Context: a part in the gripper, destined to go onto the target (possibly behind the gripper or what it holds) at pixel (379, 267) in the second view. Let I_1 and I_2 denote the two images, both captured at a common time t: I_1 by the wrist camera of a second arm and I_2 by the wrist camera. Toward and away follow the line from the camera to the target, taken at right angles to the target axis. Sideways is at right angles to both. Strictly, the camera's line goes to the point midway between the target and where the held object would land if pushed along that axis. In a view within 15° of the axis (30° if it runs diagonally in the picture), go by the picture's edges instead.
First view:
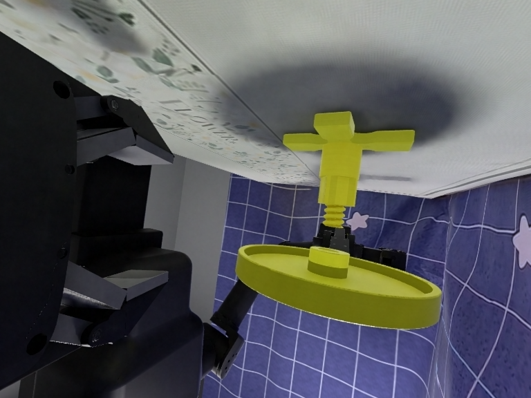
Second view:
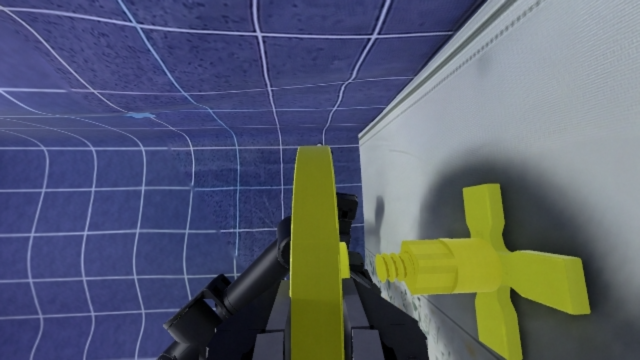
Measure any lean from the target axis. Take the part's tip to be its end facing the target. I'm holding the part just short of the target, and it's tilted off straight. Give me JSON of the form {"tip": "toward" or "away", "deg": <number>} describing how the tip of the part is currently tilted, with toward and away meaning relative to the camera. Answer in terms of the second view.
{"tip": "toward", "deg": 3}
